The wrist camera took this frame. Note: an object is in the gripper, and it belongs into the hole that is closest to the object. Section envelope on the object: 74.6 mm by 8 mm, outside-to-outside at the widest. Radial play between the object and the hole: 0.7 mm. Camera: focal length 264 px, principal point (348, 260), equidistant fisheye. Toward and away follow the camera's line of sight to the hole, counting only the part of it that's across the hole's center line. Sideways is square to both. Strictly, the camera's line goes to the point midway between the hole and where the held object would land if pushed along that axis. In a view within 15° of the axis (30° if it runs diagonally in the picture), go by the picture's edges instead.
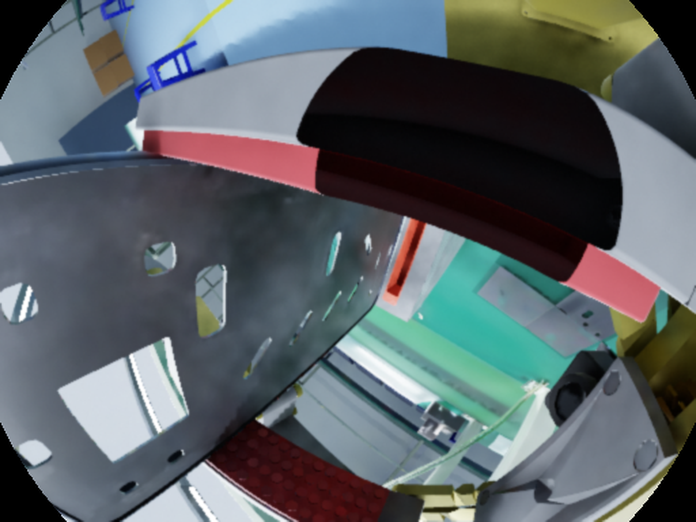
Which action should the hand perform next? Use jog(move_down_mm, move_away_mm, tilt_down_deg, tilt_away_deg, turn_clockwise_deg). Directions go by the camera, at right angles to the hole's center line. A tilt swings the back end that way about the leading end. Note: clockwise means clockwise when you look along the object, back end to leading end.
jog(4.7, -1.1, -3, 3, 2)
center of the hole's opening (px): (410, 244)
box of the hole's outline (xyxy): [386, 186, 436, 297]
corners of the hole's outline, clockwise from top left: (422, 186), (436, 191), (397, 297), (386, 291)
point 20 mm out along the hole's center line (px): (399, 249)
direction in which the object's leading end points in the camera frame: [0.45, -0.23, 0.86]
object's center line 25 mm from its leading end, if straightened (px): (367, 254)
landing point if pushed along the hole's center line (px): (406, 238)
